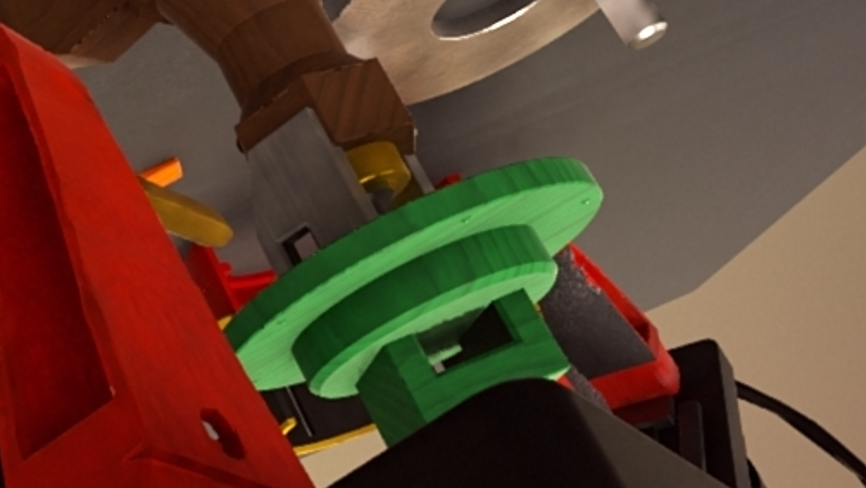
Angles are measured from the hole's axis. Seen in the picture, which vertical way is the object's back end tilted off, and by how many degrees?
Up, 11°
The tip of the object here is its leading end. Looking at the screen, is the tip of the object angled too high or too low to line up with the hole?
Too low
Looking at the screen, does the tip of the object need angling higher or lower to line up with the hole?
Higher
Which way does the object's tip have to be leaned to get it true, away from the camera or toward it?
Toward
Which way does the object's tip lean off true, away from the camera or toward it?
Away
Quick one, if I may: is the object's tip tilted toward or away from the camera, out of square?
Away
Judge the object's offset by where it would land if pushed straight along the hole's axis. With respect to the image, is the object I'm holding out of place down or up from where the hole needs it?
up
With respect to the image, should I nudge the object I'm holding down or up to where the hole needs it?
down
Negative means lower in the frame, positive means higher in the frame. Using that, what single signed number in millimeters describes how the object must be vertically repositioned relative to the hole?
-2.4 mm
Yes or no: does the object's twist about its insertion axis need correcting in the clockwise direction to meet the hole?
Yes
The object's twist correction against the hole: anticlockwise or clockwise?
The twist correction is clockwise.
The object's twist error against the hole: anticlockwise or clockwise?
The twist error is anticlockwise.
